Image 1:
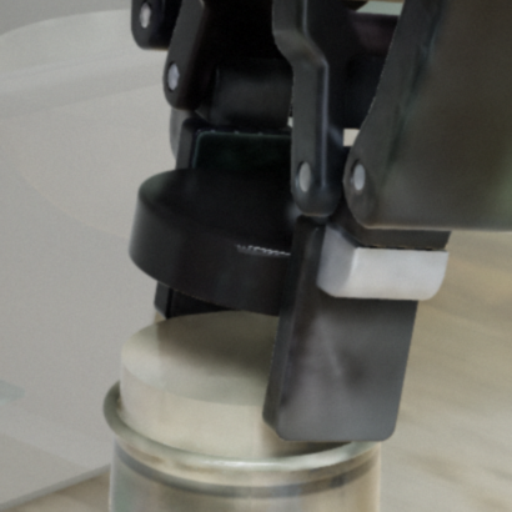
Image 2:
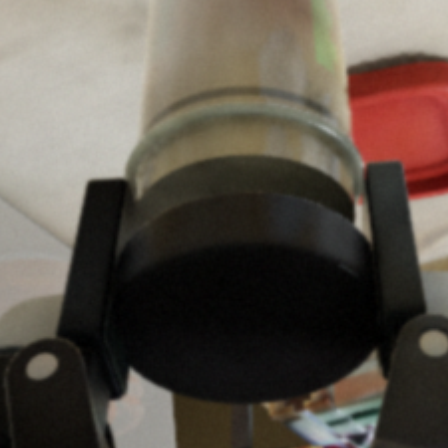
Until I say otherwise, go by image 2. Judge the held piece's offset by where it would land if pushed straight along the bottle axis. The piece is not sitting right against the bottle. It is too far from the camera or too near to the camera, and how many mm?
Too near to the camera, by 3 mm.

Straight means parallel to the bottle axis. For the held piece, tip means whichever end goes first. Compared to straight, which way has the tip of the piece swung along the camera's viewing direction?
Away from the camera

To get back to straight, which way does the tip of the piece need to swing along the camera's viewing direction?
Toward the camera
